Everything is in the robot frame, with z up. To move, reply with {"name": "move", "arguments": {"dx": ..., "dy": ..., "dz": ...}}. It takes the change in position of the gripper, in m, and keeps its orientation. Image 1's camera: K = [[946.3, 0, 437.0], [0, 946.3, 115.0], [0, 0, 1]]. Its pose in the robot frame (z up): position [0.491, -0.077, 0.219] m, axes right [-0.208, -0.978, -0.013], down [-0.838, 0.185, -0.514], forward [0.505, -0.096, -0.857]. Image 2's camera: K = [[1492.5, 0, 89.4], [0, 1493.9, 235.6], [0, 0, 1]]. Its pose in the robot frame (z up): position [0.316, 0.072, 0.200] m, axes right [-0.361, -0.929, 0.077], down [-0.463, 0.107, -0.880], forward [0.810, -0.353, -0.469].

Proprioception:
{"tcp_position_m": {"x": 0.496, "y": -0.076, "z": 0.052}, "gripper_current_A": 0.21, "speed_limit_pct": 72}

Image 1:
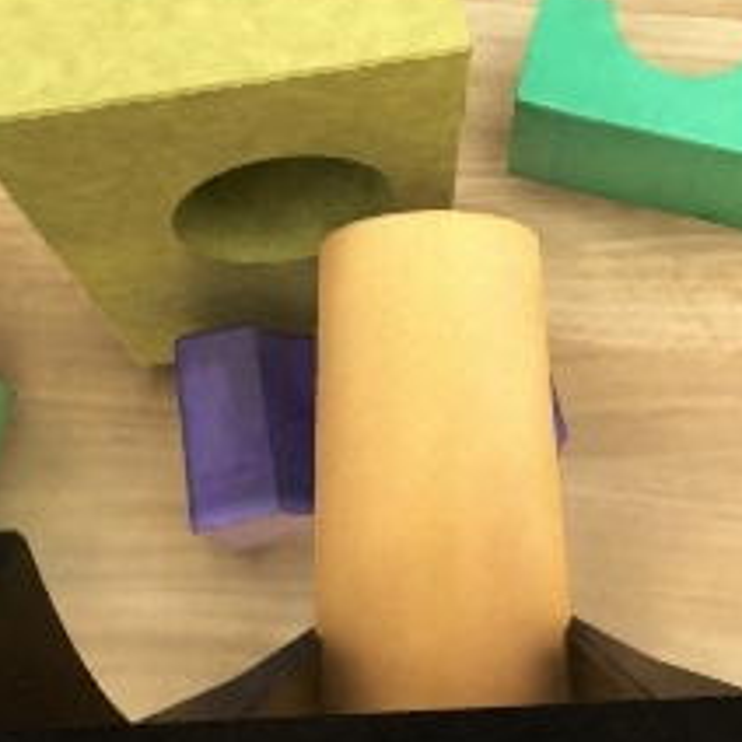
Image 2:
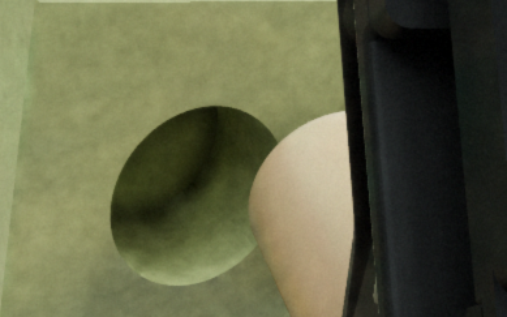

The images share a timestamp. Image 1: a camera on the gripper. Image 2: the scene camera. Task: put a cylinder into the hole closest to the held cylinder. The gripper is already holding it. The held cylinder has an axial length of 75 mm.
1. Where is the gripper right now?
{"x": 0.496, "y": -0.076, "z": 0.052}
